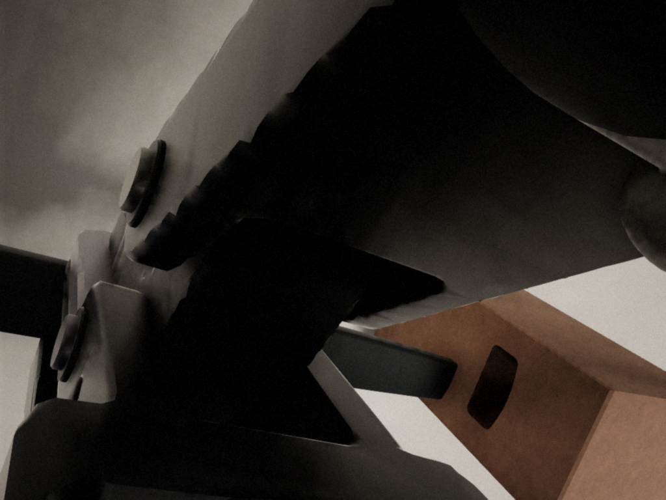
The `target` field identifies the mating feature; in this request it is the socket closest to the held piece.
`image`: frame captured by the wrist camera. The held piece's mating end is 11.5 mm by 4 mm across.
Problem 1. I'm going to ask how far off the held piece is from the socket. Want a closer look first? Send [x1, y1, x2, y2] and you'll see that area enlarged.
[320, 230, 590, 500]
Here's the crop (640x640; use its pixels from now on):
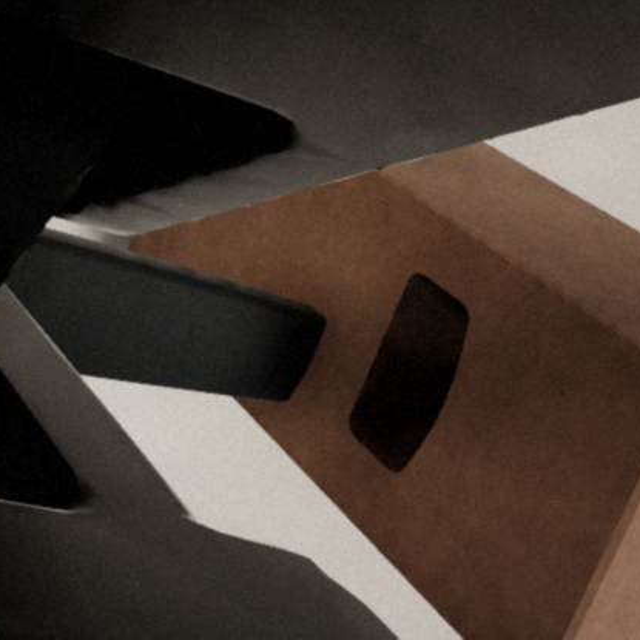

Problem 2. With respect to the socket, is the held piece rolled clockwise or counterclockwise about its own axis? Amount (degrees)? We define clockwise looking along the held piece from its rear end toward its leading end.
clockwise, 1°

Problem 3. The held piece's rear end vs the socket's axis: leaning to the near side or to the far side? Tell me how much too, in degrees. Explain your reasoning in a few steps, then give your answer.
If it were straight, the held piece would be seen about 50° from end-on
It's seen about 46° from end-on
Its rear end leans 50 - 46 = 4° to the near side, so its leading end points to the far side
Answer: near side, 4°

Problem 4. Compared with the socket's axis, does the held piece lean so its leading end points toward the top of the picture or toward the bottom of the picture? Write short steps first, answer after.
Leading end at (306, 356)
20 mm back along its center line: (145, 322)
If it were straight, that would be at (133, 331)
The difference has a component of 10.3 px toward the top of the picture
At about 11.37 px/mm, that's 10.3 / 11.37 = 0.9 mm
Its rear end leans asin(0.9 / 20) = 3° that way, so its leading end points toward the bottom of the picture
Answer: down

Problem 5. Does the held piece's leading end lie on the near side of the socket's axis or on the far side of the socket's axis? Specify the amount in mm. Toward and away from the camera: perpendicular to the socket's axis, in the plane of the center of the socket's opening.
far side, 9.6 mm
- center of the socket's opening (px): (410, 375)
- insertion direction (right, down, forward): [0.86, 0.21, 0.46]

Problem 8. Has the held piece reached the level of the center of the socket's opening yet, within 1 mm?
no
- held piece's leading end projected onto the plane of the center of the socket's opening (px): (340, 361)
